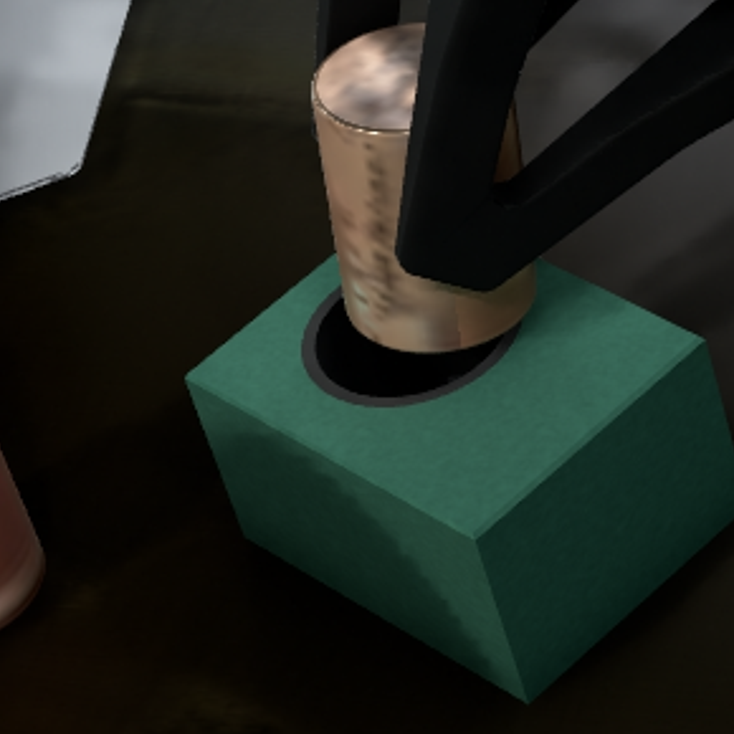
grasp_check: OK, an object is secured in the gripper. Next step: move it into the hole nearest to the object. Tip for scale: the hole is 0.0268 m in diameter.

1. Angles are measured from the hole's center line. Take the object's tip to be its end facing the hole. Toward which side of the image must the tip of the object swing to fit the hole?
Right
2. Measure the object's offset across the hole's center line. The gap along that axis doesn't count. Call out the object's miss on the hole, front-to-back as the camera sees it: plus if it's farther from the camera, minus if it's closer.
+1.5 mm
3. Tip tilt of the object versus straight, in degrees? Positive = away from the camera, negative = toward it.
-3°
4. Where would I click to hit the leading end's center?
(441, 296)
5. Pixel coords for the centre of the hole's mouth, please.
(411, 328)
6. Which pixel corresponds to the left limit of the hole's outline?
(316, 358)
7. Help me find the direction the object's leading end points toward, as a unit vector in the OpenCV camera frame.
[0.12, 0.79, 0.61]
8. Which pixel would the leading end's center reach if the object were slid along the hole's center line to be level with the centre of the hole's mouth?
(445, 309)
